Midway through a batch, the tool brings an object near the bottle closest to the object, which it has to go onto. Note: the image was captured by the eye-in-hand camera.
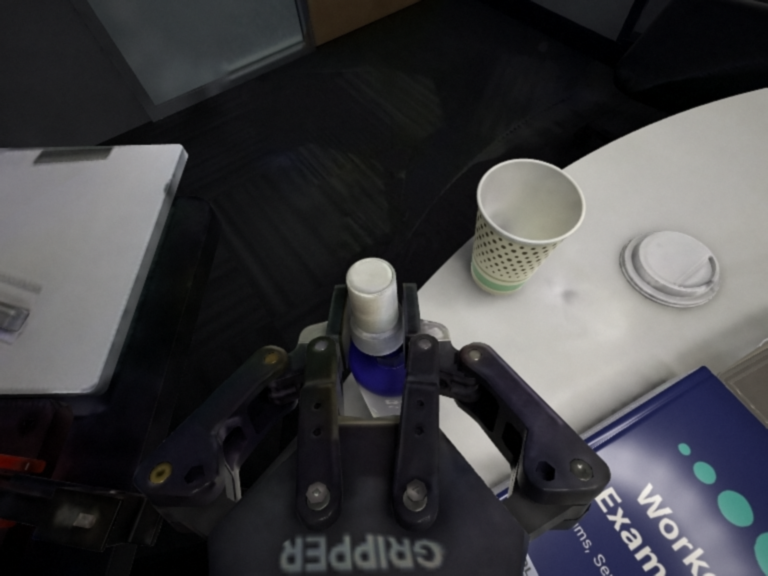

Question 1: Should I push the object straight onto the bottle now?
No. Swing the object's rear end 8° towards the camera, pivoting on its bottom. Shift the object 5.0 mm right and 2.4 mm towards the camera. Then push it straight on.
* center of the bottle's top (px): (389, 340)
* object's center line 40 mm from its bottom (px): (372, 285)
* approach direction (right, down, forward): [0.05, 0.48, 0.87]
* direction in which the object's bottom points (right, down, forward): [0.06, 0.60, 0.80]
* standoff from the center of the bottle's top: 8.8 mm
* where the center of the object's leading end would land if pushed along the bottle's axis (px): (379, 337)
